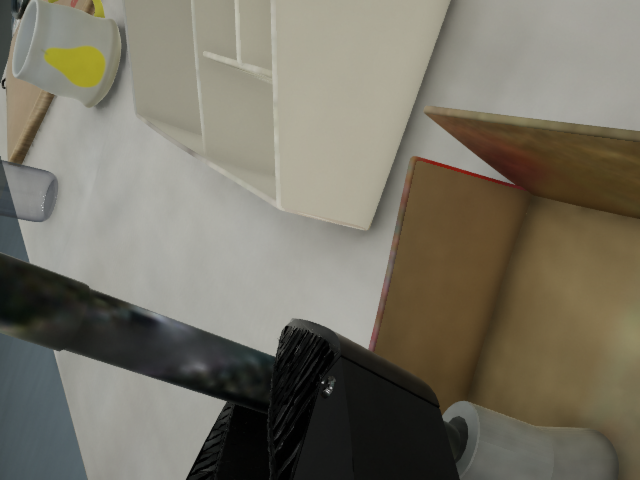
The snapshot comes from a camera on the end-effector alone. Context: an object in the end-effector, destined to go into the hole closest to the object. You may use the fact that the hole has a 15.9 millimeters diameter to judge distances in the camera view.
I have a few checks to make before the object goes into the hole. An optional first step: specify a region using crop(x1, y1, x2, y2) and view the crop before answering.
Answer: crop(390, 380, 490, 480)
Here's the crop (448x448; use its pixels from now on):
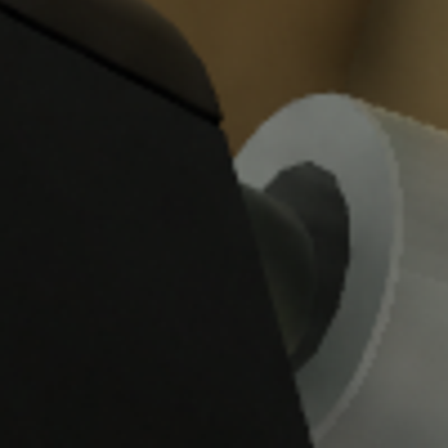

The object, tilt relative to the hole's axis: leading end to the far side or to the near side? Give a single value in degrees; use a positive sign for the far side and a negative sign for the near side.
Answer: 15

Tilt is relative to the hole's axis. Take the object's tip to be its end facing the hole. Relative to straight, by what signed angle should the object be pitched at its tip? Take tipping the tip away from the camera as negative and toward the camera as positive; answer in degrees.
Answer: +15°
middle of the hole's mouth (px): (284, 273)
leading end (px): (257, 295)
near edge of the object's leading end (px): (327, 319)
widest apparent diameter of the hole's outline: 231 px
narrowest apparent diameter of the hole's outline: 118 px
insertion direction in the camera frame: [0.89, 0.37, 0.26]
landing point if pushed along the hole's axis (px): (277, 301)
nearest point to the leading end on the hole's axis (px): (264, 266)
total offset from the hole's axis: 2.0 mm
